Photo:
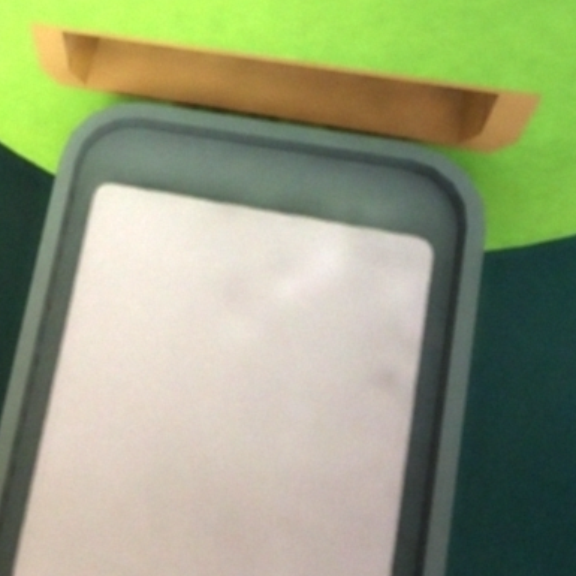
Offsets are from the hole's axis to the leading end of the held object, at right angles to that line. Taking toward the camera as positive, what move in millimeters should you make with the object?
5.0 mm
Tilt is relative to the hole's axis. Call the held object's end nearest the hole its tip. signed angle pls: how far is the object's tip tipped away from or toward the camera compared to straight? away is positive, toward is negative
-10°
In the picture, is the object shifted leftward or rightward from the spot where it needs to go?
It's shifted rightward.
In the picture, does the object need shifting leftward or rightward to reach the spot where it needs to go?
It needs shifting leftward.
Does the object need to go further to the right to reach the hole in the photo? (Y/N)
N
